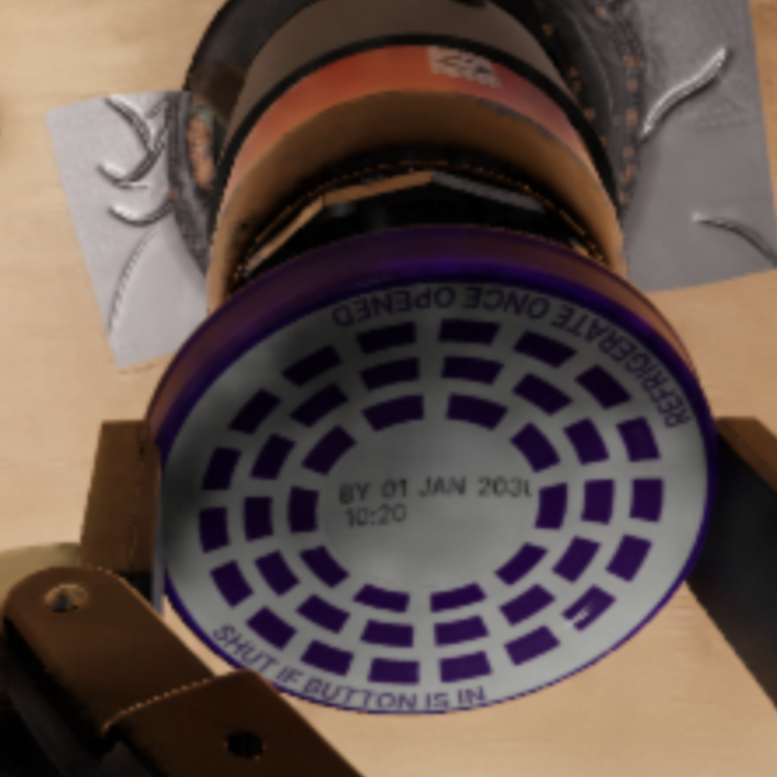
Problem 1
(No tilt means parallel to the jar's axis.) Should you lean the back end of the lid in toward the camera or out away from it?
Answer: toward
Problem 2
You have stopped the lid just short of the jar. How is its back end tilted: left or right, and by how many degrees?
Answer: Right, 6°
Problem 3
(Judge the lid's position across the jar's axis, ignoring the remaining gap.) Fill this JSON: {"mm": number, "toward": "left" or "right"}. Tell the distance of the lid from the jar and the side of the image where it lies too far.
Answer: {"mm": 1.6, "toward": "left"}
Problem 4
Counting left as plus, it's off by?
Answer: 1.6 mm
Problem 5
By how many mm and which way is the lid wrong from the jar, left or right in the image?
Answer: 1.6 mm left
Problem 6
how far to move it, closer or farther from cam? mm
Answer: farther, 7.1 mm
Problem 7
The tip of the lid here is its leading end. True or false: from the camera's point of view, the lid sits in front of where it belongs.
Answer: True
